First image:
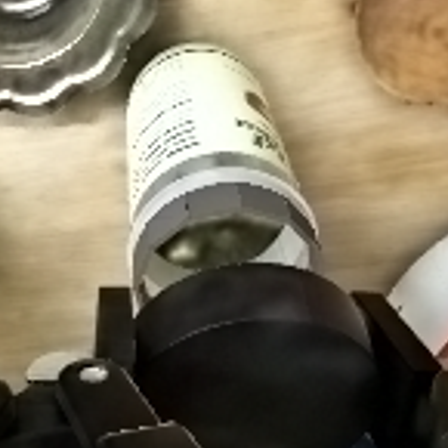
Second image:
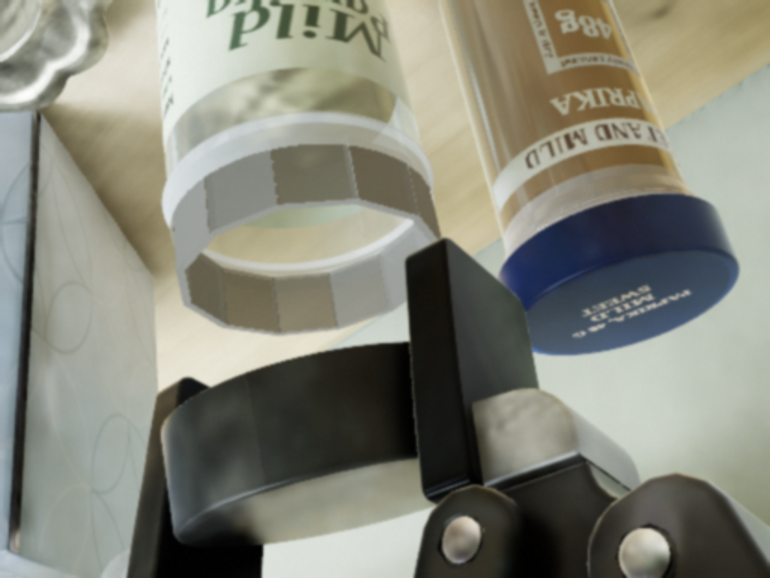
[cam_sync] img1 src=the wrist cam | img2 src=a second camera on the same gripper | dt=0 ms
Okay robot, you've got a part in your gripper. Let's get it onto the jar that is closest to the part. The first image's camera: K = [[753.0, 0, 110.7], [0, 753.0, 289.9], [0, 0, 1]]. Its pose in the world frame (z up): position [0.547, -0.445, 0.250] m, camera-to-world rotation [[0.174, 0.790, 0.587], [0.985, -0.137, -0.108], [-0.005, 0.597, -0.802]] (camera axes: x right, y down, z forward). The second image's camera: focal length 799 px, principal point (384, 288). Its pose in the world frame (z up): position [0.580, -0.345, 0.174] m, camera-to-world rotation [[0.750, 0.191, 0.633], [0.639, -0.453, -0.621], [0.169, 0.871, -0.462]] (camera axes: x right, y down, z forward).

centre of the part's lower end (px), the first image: (241, 355)
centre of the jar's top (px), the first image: (229, 289)
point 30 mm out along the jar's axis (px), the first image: (247, 377)
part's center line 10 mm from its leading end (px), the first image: (248, 392)
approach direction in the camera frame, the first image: [0.01, -0.60, 0.80]
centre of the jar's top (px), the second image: (312, 276)
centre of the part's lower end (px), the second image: (329, 407)
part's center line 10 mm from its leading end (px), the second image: (342, 469)
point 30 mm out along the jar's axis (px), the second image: (337, 446)
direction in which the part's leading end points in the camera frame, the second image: [-0.22, -0.89, 0.40]
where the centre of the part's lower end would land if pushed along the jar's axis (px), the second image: (311, 276)
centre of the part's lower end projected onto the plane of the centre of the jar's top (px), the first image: (228, 289)

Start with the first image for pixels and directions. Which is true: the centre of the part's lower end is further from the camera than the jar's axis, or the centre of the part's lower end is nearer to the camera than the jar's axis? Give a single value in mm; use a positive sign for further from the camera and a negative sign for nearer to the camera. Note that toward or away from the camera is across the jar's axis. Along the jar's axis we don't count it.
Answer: -0.2

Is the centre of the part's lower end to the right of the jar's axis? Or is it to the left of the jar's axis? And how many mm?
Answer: 0.2 mm left

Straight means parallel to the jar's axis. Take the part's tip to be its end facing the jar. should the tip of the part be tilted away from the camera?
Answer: yes

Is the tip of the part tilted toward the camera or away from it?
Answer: toward

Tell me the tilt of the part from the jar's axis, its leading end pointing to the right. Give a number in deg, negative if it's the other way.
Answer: 1
